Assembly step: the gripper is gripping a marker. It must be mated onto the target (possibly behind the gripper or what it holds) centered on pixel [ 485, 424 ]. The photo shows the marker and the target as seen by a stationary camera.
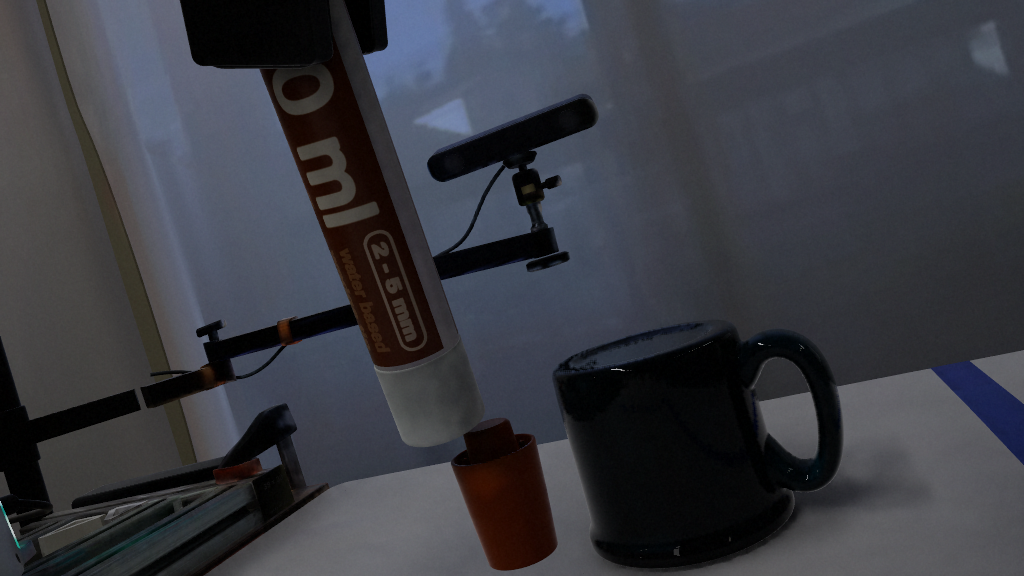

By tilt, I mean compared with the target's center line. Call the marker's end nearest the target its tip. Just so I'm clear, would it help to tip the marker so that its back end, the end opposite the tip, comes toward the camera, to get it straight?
No

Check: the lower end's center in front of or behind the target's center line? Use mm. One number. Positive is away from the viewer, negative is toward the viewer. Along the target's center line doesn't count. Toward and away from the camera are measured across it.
-4.0

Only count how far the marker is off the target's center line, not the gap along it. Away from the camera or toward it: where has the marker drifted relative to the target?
Toward it

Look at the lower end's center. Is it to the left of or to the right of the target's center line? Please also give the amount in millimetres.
left, 7.9 mm

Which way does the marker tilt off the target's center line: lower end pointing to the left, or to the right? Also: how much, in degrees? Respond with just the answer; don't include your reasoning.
right, 3 deg

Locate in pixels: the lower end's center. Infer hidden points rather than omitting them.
x=443, y=423

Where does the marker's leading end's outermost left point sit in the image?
x=401, y=438

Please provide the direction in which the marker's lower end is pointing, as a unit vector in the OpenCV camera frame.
[0.29, 0.91, 0.29]

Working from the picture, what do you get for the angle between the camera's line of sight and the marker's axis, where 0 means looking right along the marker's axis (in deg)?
65 deg

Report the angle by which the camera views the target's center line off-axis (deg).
78 deg

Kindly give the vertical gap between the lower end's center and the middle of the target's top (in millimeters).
3.7 mm

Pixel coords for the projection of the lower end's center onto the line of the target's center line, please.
x=480, y=407

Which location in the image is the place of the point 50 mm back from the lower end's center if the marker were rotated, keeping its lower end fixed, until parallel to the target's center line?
x=371, y=181
